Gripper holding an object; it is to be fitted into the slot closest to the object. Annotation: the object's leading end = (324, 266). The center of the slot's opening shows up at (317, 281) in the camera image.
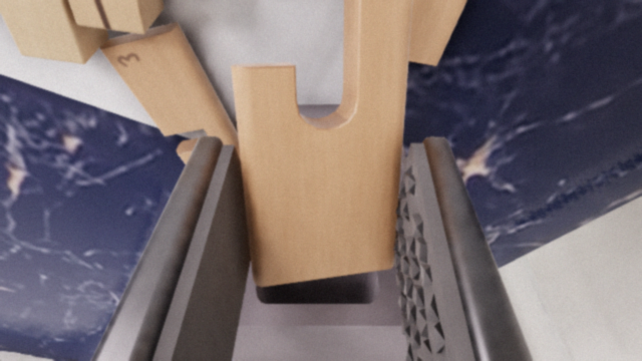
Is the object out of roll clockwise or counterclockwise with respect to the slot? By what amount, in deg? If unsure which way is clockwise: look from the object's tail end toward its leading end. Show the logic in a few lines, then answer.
Across its leading end, its midline runs from (252, 275) to (390, 257)
Matched to the slot, that would run from (254, 266) to (394, 265)
So it's rolled about 13° counterclockwise
=> 13 deg counterclockwise

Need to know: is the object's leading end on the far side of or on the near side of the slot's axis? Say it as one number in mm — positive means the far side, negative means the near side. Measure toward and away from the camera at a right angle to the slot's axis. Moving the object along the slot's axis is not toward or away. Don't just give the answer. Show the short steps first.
Leading end at (324, 266), slot at (317, 281)
Gap along the axis ≈ 22.0 mm
Pushed straight in, it lands at (325, 309)
Its miss has a component of 28.6 px to the near side
Scale that way ≈ 3.67 px/mm
Offset = 28.6 / 3.67 = 7.8 mm
=> -7.8

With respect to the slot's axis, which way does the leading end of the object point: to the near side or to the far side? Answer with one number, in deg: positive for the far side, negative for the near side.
-26

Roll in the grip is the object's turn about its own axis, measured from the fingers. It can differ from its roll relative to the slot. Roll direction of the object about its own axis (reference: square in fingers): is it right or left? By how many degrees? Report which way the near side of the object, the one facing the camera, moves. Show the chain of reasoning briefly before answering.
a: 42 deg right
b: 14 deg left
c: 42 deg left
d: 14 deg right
Across its leading end, its midline runs from (252, 275) to (390, 257)
Square in the fingers, that would run from (254, 265) to (394, 266)
So it's rolled about 14° right
=> d

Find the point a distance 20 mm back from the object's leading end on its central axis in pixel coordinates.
(322, 175)

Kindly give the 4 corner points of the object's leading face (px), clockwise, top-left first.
(252, 262), (382, 245), (398, 269), (253, 290)

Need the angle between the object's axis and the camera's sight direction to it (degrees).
55

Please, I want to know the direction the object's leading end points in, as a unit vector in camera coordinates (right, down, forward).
[0.01, 0.93, 0.37]

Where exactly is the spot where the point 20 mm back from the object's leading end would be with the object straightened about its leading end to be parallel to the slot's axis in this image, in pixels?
(321, 205)
